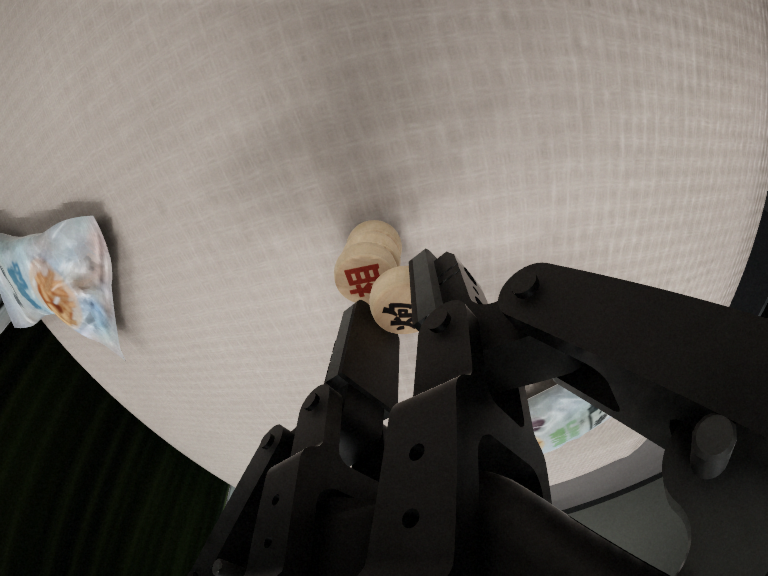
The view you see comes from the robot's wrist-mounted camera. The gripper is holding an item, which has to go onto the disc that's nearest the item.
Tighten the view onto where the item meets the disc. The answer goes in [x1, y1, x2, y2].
[270, 190, 520, 440]
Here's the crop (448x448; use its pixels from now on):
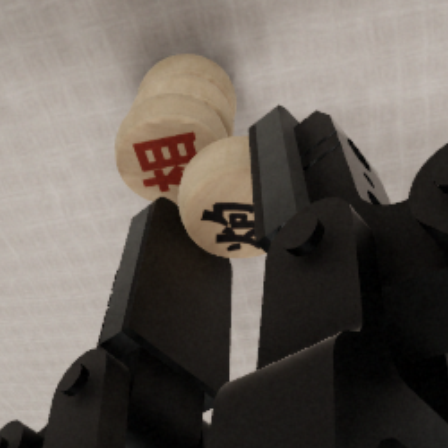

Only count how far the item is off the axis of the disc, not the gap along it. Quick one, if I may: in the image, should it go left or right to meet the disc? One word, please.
left

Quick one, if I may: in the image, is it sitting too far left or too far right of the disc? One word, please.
right

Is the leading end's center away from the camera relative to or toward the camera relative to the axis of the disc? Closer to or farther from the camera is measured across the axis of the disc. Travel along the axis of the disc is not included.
Toward

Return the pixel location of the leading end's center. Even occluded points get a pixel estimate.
(239, 181)

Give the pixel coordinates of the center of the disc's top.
(170, 165)

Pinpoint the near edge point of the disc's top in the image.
(168, 117)

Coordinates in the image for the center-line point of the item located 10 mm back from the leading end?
(245, 214)

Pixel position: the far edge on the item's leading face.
(237, 225)

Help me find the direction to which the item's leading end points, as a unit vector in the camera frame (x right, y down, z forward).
[-0.07, -0.61, 0.79]

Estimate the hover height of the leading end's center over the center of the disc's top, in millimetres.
6 mm

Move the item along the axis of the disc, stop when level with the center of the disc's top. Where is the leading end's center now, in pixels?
(238, 162)

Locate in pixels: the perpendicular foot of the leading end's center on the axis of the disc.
(169, 184)

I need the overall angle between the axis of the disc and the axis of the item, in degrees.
4.3°
